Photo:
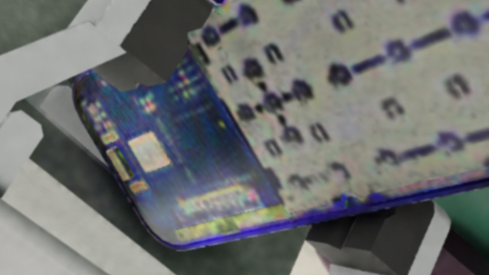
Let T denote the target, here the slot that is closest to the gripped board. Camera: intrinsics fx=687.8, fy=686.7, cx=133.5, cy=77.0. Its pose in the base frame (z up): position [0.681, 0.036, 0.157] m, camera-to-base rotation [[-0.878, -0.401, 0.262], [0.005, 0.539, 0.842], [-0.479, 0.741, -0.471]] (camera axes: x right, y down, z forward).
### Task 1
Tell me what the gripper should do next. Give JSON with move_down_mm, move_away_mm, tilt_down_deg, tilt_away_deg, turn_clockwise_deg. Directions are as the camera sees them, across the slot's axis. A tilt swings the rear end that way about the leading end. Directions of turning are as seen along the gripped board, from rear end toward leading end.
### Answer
{"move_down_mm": -2.2, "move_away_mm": 2.5, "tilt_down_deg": 5, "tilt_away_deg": -7, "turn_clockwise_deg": -23}

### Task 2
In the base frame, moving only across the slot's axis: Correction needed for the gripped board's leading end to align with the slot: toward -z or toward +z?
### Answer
-z

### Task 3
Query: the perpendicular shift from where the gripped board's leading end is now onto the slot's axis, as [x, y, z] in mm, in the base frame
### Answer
[0.1, -0.1, -3.3]

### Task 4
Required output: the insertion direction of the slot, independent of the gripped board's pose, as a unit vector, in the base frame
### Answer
[0.55, 0.83, 0.00]

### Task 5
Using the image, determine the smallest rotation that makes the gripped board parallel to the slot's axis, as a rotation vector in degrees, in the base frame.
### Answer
[-7, 4, 0]

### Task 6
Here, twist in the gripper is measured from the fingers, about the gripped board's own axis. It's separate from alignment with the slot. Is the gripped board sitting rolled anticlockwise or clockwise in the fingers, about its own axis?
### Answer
clockwise
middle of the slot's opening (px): (123, 155)
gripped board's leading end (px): (120, 164)
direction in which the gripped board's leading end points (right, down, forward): [-0.55, 0.32, 0.77]
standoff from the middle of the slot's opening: 2.1 mm
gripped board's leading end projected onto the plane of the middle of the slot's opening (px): (117, 165)
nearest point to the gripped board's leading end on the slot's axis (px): (126, 154)
